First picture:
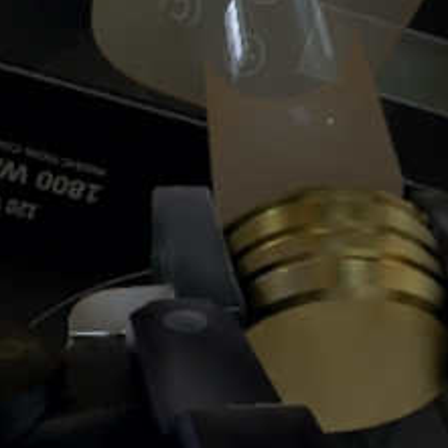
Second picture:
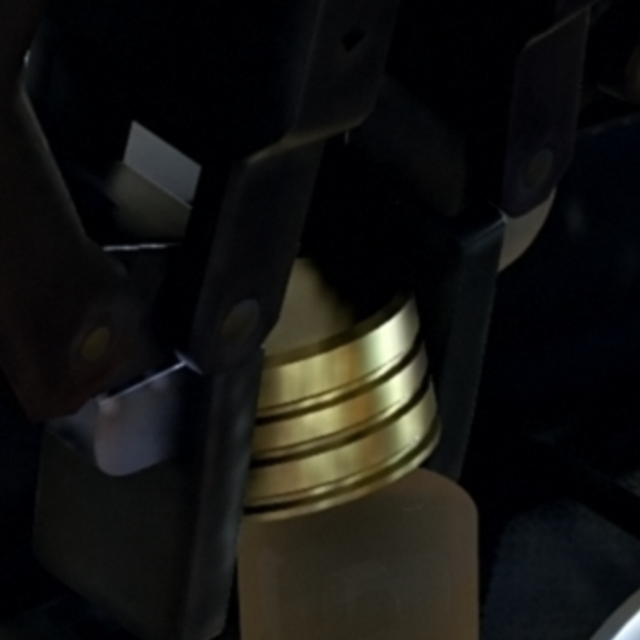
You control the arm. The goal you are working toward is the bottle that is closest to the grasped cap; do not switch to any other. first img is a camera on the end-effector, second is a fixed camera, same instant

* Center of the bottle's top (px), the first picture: (307, 195)
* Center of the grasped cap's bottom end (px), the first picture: (319, 262)
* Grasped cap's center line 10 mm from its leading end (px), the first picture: (330, 325)
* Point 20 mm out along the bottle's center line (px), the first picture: (326, 296)
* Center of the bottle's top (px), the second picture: (357, 517)
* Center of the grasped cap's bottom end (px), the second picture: (293, 458)
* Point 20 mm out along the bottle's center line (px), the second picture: (352, 342)
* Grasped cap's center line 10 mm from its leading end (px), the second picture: (272, 368)
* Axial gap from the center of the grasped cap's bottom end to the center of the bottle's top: 5.3 mm
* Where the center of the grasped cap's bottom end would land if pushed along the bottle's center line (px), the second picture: (295, 503)
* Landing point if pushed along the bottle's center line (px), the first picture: (315, 237)
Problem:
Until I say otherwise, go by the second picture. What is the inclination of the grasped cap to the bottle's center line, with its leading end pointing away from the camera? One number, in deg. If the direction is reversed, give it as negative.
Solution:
-6
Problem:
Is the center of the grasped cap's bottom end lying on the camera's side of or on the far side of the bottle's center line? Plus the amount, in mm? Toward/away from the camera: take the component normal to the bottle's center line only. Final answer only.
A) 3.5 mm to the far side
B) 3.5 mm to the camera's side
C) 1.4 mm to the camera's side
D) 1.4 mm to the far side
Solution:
A
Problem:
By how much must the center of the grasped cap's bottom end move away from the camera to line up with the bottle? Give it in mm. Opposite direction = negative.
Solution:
-3.5
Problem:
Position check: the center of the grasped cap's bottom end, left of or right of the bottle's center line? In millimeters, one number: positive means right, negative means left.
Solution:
-6.3
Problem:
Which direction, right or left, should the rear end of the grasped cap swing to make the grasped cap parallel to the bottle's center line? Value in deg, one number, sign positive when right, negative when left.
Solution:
10
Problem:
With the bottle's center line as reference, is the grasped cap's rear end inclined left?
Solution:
Yes
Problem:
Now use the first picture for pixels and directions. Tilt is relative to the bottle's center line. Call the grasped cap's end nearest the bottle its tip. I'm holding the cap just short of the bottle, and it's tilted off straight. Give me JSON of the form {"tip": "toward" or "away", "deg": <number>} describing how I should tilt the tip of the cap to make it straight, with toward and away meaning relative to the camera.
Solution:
{"tip": "away", "deg": 12}
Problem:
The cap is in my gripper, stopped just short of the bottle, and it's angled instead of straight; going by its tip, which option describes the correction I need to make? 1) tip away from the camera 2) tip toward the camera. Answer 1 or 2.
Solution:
1
